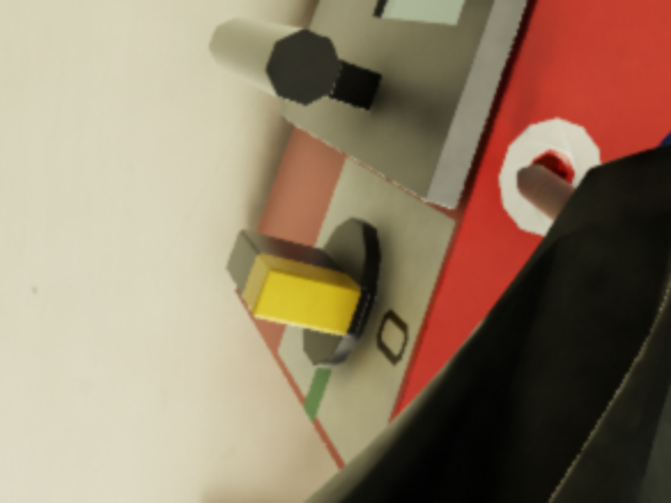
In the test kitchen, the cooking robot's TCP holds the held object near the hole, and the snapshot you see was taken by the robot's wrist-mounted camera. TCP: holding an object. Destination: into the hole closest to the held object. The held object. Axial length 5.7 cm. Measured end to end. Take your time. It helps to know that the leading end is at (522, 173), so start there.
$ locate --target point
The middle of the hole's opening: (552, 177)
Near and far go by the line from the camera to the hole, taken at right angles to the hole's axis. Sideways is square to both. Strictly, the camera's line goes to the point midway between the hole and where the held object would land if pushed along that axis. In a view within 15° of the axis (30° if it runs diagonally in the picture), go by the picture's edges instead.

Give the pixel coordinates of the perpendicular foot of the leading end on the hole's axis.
(561, 180)
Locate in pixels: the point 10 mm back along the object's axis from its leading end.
(546, 191)
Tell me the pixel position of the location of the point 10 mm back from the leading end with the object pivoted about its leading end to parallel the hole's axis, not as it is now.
(551, 185)
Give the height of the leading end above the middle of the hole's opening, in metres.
0.003 m
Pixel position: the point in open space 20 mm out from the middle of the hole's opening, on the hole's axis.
(615, 201)
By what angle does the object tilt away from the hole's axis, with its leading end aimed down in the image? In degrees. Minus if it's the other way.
-7
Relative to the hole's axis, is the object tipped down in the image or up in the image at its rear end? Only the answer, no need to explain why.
Down
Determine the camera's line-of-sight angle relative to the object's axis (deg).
29°
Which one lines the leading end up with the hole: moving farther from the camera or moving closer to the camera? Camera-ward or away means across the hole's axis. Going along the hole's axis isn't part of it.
Farther
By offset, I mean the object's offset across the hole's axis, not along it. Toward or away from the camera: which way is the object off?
Toward the camera
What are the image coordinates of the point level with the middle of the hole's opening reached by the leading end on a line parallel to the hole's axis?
(513, 170)
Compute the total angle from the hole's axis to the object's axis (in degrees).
7°
